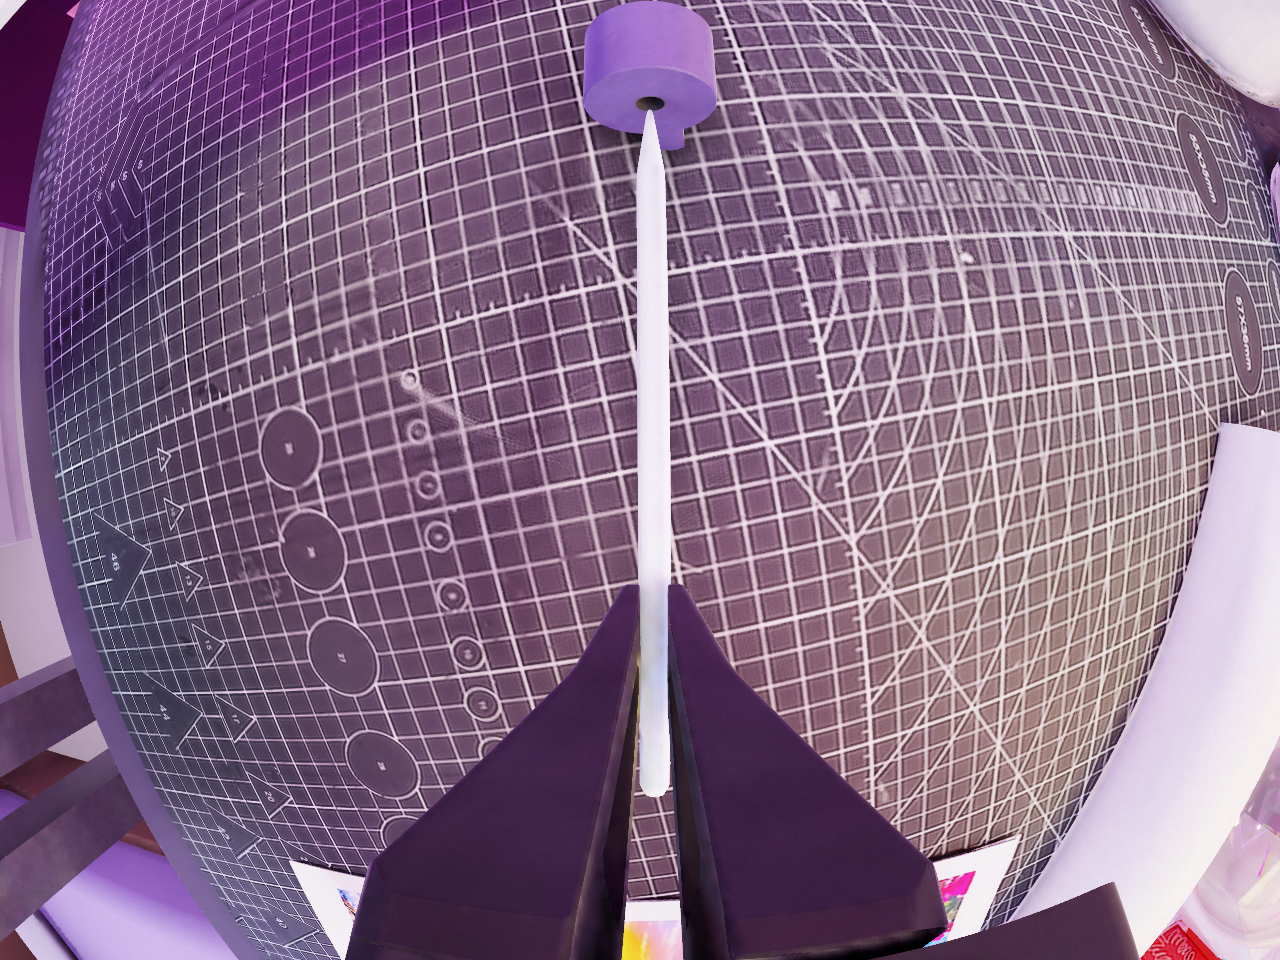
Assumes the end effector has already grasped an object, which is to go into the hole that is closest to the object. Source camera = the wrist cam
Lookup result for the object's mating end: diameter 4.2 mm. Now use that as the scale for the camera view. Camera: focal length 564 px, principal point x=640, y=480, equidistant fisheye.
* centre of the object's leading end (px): x=649, y=110
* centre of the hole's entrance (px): x=650, y=103
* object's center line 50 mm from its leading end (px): x=653, y=304
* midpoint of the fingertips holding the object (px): x=653, y=607
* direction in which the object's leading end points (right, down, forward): [-0.01, -1.00, 0.01]
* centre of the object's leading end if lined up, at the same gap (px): x=650, y=113
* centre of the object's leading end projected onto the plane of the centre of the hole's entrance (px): x=649, y=100

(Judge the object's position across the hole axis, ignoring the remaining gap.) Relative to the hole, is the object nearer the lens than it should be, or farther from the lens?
Nearer

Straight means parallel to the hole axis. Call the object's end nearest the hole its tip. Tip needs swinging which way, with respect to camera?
Toward the camera.

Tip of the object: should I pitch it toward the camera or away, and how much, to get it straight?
Toward, 7°
